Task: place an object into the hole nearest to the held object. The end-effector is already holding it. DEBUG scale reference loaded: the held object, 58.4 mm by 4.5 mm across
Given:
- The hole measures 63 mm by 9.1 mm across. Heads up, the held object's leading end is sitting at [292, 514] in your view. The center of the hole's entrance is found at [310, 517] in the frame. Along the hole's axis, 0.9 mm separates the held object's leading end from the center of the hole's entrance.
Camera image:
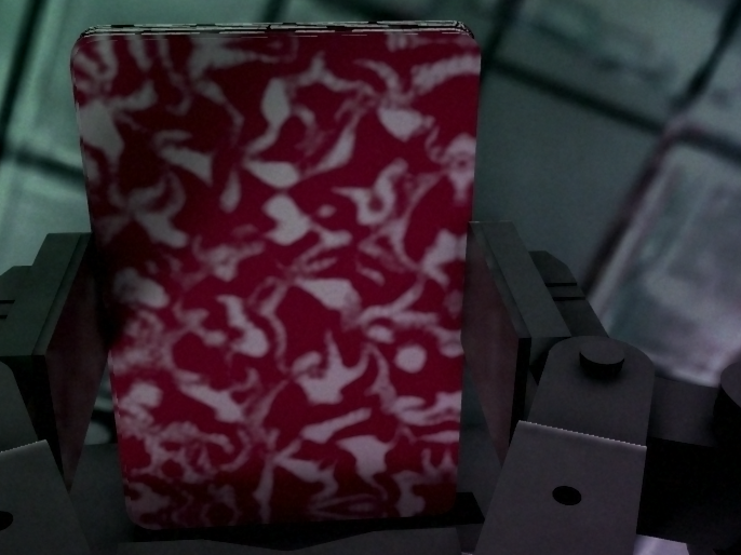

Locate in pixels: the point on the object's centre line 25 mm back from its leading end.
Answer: [288, 400]
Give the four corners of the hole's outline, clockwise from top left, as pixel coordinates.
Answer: [137, 511], [476, 491], [486, 522], [132, 545]
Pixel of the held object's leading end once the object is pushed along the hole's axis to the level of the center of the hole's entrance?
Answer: [292, 518]
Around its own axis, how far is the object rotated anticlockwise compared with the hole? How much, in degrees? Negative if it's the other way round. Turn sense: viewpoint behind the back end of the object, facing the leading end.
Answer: -1
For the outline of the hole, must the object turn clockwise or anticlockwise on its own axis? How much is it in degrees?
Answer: Anticlockwise, 1°
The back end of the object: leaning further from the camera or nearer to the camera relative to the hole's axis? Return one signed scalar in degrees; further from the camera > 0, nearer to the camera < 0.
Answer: -3
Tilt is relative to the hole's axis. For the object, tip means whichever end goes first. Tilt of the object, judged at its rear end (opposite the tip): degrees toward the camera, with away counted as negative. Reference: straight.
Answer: 3°
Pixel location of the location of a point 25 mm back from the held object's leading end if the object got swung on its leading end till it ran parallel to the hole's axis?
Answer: [288, 395]
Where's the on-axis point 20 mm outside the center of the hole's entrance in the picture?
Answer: [308, 423]
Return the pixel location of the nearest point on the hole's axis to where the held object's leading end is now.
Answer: [310, 513]
